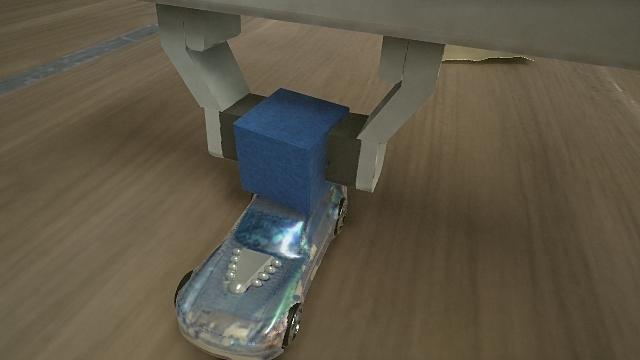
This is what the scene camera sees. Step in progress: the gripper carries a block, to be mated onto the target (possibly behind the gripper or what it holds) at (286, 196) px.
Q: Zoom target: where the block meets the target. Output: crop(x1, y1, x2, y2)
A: crop(210, 60, 380, 230)
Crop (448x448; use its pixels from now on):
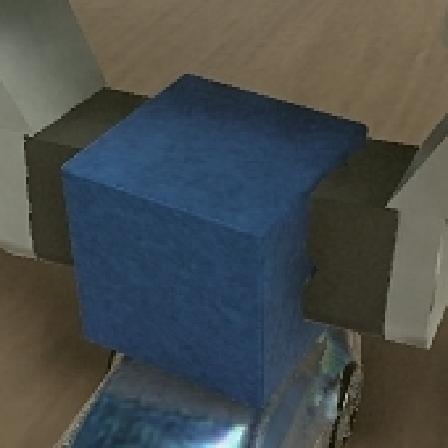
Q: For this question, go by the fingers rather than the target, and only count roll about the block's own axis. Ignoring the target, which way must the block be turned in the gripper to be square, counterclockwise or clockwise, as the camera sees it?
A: It must be turned counterclockwise in the gripper.
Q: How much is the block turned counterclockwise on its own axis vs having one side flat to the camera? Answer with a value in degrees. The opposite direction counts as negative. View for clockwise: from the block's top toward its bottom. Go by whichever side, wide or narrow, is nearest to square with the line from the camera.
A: -32
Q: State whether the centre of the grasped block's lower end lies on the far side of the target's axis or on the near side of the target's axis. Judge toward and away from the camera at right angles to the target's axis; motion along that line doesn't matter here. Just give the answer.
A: Far side
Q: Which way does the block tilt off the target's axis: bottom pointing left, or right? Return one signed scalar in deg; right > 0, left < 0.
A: 2
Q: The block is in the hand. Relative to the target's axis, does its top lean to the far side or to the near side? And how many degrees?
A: Near side, 5°
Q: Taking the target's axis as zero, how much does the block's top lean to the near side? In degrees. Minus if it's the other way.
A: 5
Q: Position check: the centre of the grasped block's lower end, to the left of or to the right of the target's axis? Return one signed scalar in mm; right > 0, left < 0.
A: 2.7
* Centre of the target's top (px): (201, 358)
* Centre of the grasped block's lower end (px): (223, 315)
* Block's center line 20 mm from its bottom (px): (220, 180)
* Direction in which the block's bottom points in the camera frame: [-0.02, 0.76, 0.65]
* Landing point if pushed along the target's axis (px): (223, 328)
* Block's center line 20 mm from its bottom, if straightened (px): (227, 173)
